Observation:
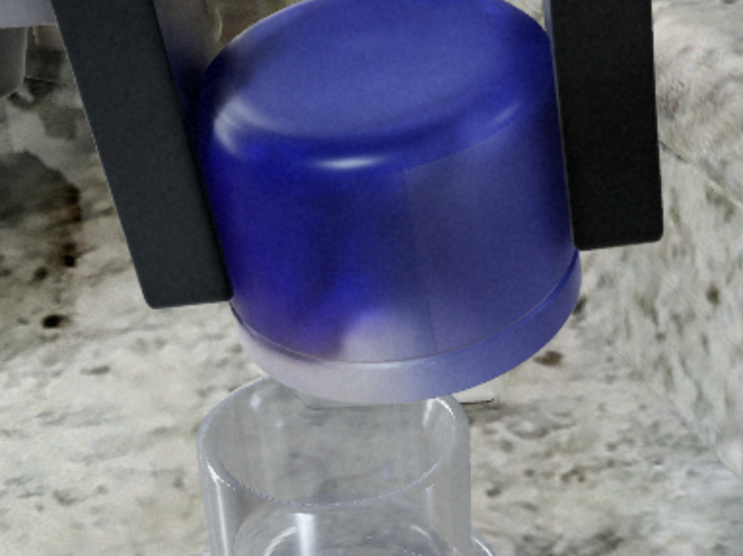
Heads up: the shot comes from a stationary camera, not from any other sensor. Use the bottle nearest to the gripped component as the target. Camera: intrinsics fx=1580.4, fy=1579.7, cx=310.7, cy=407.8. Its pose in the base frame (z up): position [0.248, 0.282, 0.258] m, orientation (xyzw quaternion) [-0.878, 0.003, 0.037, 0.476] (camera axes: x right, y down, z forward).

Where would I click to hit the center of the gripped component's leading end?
(405, 291)
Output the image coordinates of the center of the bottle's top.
(332, 432)
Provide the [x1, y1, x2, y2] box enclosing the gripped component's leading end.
[235, 191, 581, 406]
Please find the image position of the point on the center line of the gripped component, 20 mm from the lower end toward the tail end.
(371, 93)
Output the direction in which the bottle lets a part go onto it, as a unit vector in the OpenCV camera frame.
[0.07, 0.84, 0.54]
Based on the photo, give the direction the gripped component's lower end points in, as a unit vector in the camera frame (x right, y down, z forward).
[0.18, 0.74, 0.64]
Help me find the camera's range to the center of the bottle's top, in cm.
14.6 cm
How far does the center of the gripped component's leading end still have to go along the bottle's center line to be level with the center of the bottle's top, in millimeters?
13.4 mm
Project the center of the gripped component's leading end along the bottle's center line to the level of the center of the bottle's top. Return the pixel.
(410, 417)
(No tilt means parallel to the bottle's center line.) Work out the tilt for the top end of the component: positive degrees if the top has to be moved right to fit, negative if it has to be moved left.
+6°
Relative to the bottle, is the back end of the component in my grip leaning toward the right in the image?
No
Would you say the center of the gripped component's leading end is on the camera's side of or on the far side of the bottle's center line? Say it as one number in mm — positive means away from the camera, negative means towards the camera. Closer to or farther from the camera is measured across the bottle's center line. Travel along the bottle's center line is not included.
+1.9
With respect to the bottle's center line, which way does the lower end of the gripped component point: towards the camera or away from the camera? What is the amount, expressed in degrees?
away, 8°
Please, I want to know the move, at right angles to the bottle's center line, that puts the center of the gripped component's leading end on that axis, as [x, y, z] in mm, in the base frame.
[-7.3, -2.1, 0.0]
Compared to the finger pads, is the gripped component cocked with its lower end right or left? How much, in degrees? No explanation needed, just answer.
0°
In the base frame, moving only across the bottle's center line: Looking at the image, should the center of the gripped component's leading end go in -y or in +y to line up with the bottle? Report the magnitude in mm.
-y, 2.1 mm
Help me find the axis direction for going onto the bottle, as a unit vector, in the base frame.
[0.00, 0.00, -1.00]
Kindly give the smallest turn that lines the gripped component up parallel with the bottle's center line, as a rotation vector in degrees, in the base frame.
[-8, 6, 0]
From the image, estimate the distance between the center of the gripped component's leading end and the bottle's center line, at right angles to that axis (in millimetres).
7.6 mm
